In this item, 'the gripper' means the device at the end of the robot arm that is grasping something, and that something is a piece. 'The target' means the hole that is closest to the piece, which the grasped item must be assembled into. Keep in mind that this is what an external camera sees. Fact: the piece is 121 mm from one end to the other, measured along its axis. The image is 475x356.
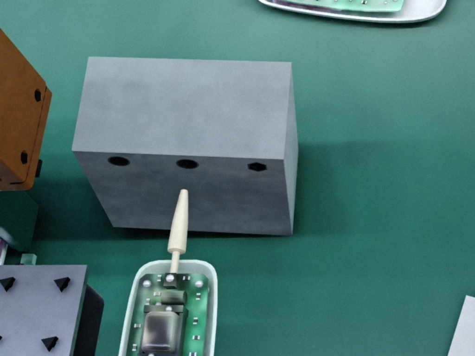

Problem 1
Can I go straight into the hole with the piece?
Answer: No. Move the piece 2.0 mm toward the camera. Then guide it straight in.
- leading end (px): (184,190)
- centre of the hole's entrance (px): (187,164)
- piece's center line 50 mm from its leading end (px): (167,318)
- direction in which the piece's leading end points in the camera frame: [0.10, -0.90, 0.42]
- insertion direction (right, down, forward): [0.09, -0.90, 0.42]
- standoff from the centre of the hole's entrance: 10.3 mm
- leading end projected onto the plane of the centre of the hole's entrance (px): (187,166)
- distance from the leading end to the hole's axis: 2.0 mm
